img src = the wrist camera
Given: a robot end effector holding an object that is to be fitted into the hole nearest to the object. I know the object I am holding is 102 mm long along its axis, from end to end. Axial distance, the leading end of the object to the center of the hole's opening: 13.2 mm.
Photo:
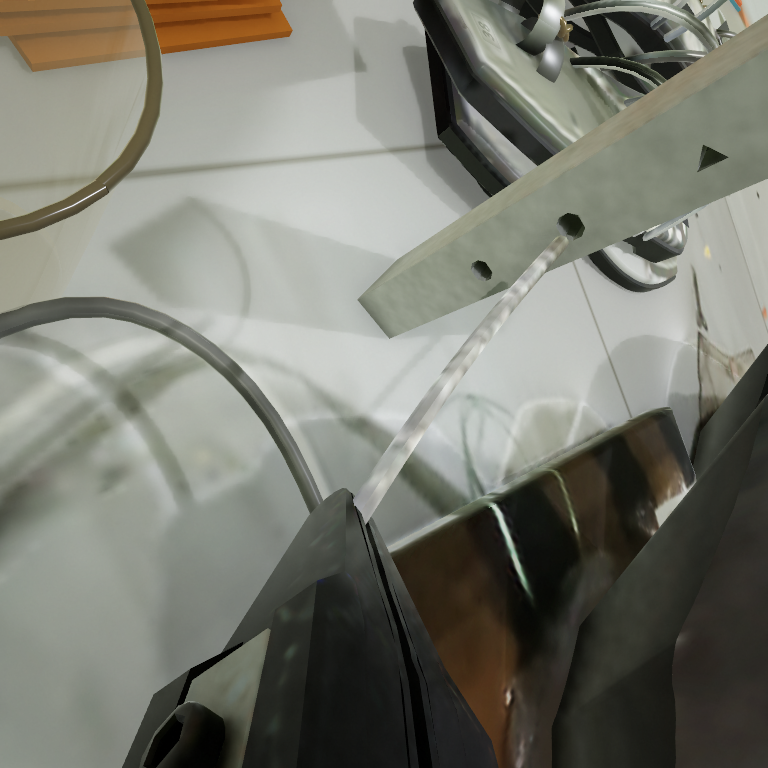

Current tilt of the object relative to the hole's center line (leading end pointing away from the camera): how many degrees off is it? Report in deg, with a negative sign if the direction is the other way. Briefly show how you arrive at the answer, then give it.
If it were straight, the object would be seen about 33° from end-on
It's seen about 34° from end-on
Its back end leans 34 - 33 = 1° away from the camera, so its leading end points towards the camera
So: -1

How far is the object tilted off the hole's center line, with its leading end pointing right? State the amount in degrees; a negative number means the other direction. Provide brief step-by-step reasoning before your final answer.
Leading end at (561, 241)
50 mm back along its center line: (469, 371)
If it were straight, that would be at (475, 372)
The difference has a component of 5.1 px left
At about 5.19 px/mm, that's 5.1 / 5.19 = 1.0 mm
Its back end leans asin(1.0 / 50) = 1° that way, so its leading end points right
So: +1

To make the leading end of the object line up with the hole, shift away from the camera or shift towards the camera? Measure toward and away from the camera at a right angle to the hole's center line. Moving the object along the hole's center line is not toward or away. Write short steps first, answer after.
Leading end at (561, 241), hole at (570, 227)
Gap along the axis ≈ 13.2 mm
Pushed straight in, it lands at (578, 216)
Its miss has a component of 12.8 px towards the camera
Scale that way ≈ 3.61 px/mm
Offset = 12.8 / 3.61 = 3.5 mm
So: away

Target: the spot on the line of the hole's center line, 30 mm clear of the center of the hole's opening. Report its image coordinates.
(529, 288)

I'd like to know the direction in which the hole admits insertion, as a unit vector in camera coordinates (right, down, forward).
[0.54, -0.67, 0.51]

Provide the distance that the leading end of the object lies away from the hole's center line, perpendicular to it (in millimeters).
3.6
